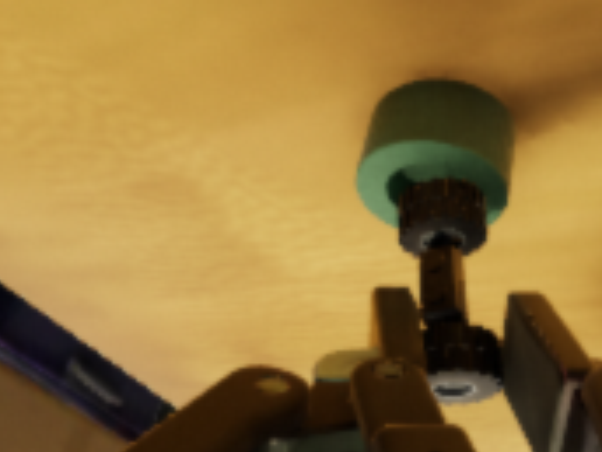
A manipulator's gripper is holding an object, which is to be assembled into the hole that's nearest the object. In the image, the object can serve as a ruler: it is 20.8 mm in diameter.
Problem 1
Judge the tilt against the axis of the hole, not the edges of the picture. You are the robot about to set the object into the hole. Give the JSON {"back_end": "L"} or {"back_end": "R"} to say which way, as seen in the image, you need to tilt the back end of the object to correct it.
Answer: {"back_end": "L"}
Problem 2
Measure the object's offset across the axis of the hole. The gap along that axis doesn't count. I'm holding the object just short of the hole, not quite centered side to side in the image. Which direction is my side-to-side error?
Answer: Rightward.
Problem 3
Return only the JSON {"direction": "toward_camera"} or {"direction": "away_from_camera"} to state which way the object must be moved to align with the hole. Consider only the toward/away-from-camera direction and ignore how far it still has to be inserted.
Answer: {"direction": "away_from_camera"}
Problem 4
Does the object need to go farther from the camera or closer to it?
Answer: Farther from the camera, by 2.2 mm.
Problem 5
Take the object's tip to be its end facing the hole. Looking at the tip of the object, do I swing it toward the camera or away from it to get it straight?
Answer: Away
